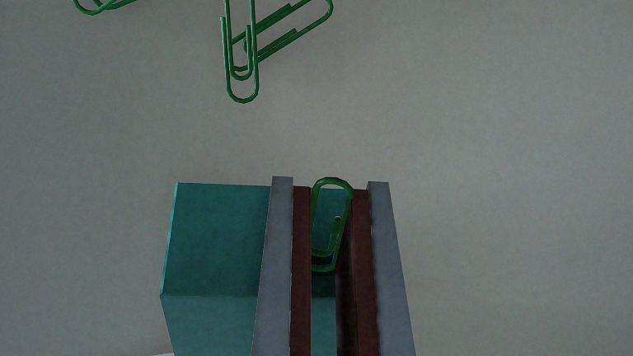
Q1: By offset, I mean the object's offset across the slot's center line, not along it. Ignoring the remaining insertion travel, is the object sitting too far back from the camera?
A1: No.
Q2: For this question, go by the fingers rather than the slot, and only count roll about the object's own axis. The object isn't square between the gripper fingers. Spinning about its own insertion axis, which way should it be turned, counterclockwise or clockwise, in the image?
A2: counterclockwise
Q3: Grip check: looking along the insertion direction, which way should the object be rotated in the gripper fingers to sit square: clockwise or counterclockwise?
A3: Counterclockwise
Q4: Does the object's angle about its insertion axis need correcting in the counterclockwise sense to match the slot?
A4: Yes.
